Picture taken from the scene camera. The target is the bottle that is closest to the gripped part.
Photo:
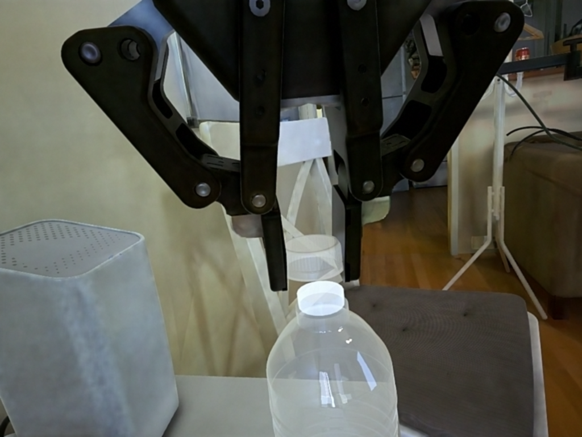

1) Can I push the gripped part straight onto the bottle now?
Not yet. Shift the gripped part 2 mm right and 8 mm away from the camera. Then guide it straight on.
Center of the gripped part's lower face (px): (312, 267)
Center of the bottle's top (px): (320, 290)
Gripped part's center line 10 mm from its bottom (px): (310, 246)
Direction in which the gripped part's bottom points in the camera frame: [0.10, 0.96, 0.24]
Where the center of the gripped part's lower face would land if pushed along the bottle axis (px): (316, 299)
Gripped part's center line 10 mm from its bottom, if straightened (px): (310, 246)
